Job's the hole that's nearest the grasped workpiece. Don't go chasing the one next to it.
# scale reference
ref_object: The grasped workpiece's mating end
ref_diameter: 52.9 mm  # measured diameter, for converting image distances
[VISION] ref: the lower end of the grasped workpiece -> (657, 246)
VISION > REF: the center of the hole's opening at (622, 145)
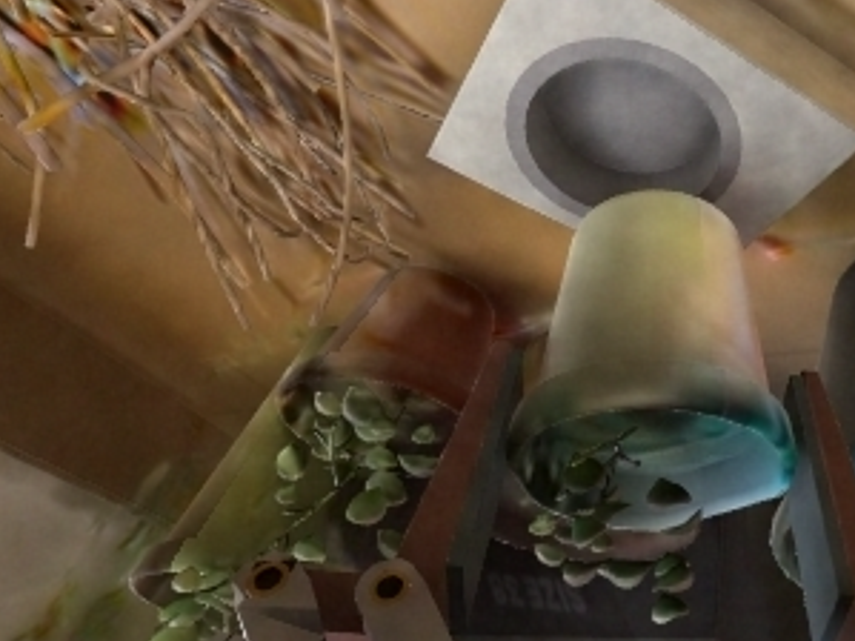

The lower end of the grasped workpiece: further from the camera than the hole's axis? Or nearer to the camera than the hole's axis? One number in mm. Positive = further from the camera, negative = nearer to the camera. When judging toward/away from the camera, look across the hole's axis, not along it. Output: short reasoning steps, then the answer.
Leading end at (657, 246), hole at (622, 145)
Gap along the axis ≈ 15.3 mm
Pushed straight in, it lands at (662, 210)
Its miss has a component of 57.0 px further from the camera
Scale that way ≈ 2.47 px/mm
Offset = 57.0 / 2.47 = 23.1 mm
So: 23.1
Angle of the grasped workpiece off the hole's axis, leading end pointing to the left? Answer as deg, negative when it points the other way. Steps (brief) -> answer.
Leading end at (657, 246)
50 mm back along its center line: (652, 391)
If it were straight, that would be at (635, 390)
The difference has a component of 17.1 px to the right
At about 3.96 px/mm, that's 17.1 / 3.96 = 4.3 mm
Its back end leans asin(4.3 / 50) = 5° that way, so its leading end points to the left
So: 5
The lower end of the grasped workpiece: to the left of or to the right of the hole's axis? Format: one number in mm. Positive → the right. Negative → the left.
15.2
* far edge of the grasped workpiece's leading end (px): (646, 295)
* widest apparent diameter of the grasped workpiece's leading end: 162 px
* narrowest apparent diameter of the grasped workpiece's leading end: 109 px
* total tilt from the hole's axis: 5 deg
